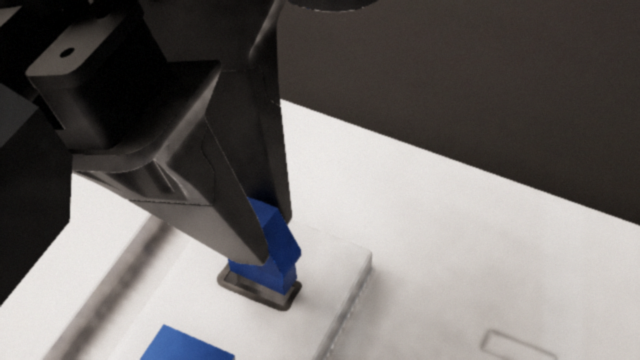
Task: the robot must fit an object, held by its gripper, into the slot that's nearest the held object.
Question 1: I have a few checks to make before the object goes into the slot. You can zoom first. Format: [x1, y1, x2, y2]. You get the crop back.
[150, 200, 310, 360]
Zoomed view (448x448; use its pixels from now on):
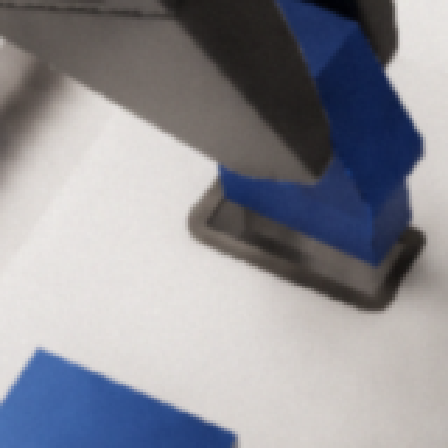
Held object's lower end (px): [317, 208]
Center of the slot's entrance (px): [305, 233]
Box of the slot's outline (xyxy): [203, 171, 408, 298]
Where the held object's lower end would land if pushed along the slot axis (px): [318, 221]
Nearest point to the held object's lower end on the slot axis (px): [304, 220]
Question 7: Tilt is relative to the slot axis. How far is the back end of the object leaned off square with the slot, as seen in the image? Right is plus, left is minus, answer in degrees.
-4°
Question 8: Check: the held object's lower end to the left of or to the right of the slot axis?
Right
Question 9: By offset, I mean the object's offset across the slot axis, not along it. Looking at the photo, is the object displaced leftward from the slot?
No
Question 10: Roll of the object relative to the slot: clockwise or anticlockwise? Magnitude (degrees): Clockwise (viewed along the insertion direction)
Clockwise, 5°
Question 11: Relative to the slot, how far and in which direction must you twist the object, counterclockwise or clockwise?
Twist it 5° counterclockwise.
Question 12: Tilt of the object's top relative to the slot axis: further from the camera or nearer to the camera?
Further
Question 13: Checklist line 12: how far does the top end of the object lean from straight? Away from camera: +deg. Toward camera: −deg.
3°
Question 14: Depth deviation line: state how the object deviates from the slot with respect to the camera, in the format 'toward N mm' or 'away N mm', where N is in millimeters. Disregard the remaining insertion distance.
away 1.4 mm
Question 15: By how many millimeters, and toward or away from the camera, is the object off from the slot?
1.4 mm away from the camera.
